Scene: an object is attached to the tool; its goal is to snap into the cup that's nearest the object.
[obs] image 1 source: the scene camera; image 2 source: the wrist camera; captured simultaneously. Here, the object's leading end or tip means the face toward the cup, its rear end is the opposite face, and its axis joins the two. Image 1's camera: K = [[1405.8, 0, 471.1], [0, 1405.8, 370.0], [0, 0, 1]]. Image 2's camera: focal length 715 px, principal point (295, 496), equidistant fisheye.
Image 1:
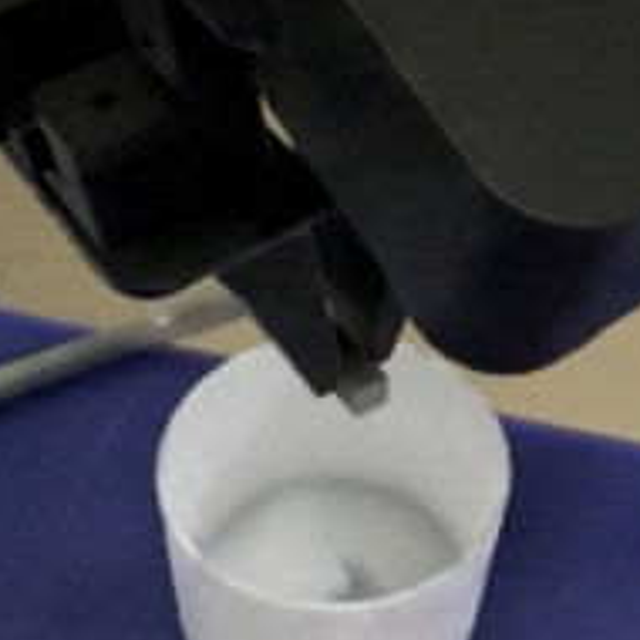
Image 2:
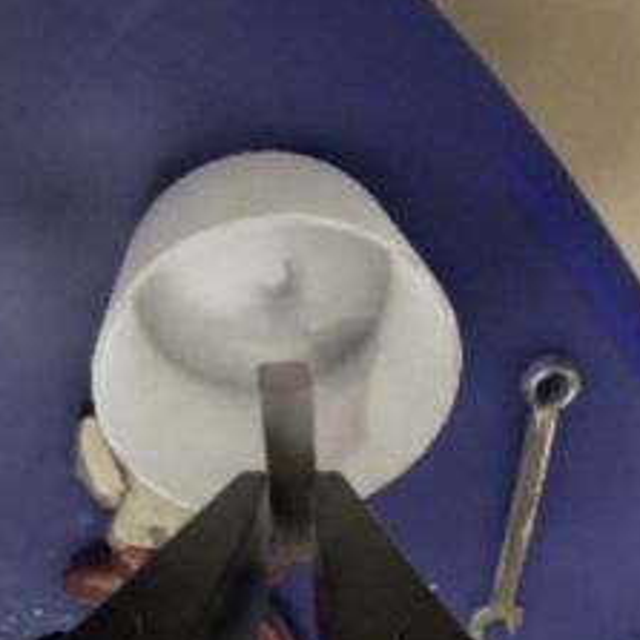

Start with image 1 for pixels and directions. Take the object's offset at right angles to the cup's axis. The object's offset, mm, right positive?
-3 mm

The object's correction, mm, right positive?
3 mm

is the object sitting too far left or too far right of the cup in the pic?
too far left

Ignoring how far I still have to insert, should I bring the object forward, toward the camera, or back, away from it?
I should bring it forward.

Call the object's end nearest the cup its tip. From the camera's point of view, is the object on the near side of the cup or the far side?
The far side.

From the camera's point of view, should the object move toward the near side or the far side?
Toward the near side.
